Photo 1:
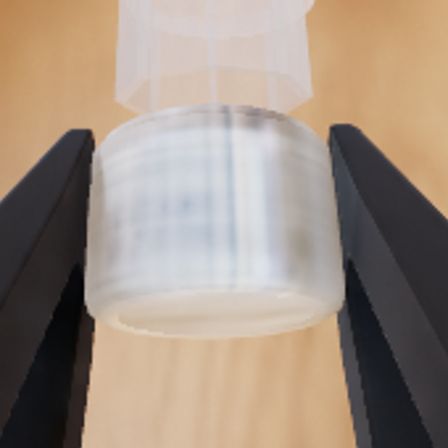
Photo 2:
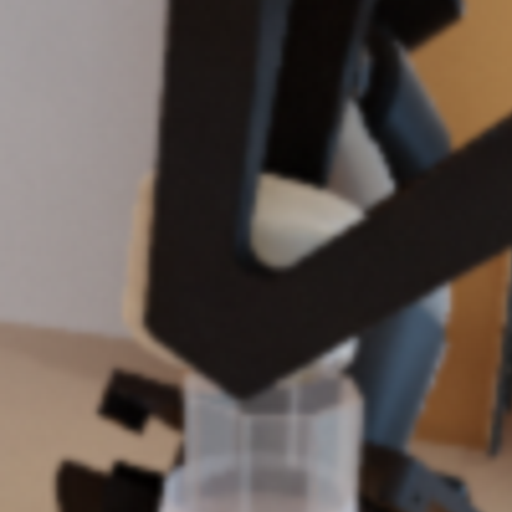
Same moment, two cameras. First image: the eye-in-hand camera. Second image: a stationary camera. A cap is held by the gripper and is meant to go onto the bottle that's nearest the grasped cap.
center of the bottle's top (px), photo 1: (213, 99)
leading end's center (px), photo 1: (210, 148)
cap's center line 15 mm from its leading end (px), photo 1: (214, 274)
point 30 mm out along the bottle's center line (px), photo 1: (218, 381)
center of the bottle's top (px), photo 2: (272, 388)
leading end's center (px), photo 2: (238, 346)
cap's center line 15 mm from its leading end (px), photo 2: (255, 231)
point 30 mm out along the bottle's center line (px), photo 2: (278, 143)
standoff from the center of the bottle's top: 4.8 mm
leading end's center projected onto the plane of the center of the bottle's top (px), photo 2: (238, 382)
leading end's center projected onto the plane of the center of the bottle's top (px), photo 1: (209, 111)

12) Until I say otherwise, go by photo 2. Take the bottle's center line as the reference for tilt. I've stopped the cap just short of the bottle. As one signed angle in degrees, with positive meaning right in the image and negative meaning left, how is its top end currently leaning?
7.6°

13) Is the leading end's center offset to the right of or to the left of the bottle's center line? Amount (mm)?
left, 4.4 mm

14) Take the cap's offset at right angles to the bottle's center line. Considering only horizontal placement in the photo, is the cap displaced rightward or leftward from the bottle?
It's displaced leftward.

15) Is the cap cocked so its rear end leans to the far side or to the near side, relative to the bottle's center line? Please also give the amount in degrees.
near side, 3.1°

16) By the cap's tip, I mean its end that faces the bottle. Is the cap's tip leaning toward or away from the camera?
It's leaning away from the camera.

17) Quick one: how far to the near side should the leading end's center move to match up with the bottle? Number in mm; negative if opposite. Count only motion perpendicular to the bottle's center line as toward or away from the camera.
1.8

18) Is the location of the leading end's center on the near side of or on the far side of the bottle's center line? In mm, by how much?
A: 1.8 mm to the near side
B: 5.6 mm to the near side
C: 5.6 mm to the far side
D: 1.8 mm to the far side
D

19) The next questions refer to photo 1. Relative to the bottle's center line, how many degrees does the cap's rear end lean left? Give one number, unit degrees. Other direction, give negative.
-0.6
